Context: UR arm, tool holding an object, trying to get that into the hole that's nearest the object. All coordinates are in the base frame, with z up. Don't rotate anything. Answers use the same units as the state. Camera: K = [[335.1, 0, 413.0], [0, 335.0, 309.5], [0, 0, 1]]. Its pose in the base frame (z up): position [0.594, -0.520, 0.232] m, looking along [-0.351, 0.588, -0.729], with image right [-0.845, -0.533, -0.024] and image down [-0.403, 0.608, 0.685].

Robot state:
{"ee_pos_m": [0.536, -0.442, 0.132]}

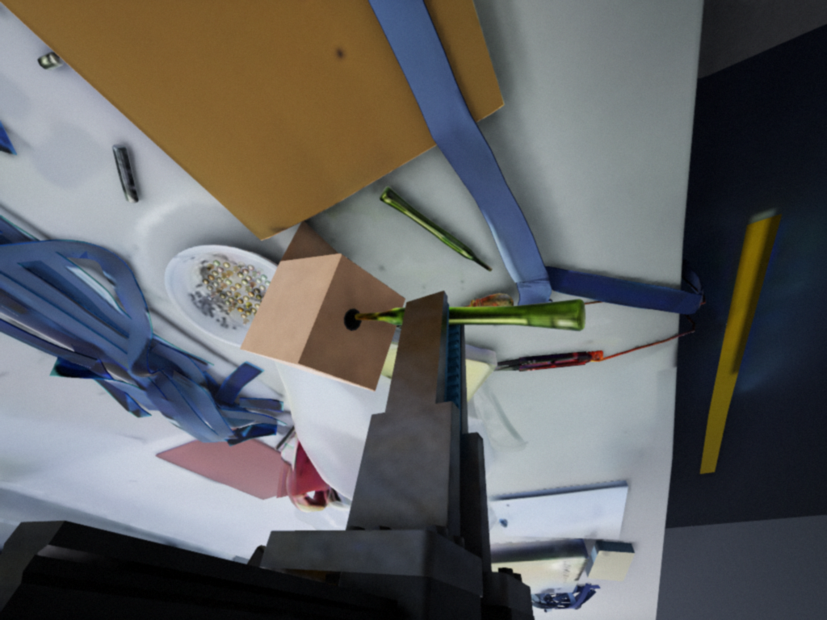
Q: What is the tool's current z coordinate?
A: 0.132

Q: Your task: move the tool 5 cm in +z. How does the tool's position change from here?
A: [0.000, 0.000, 0.050]

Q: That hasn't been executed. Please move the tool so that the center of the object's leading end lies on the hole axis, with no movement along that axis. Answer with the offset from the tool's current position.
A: [0.000, 0.001, 0.001]
